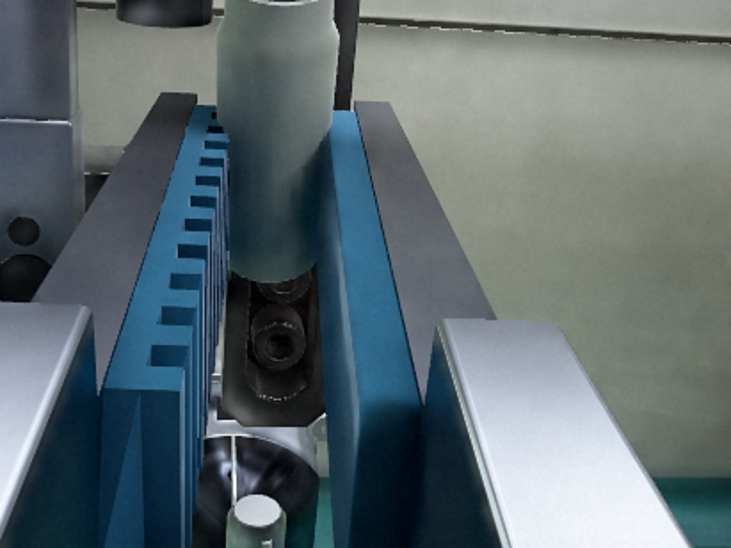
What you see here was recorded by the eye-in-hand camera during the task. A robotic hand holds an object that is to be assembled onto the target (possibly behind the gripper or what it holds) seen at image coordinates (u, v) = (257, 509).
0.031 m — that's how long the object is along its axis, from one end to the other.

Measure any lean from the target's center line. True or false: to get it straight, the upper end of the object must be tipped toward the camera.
False
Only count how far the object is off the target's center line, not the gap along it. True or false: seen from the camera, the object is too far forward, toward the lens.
True
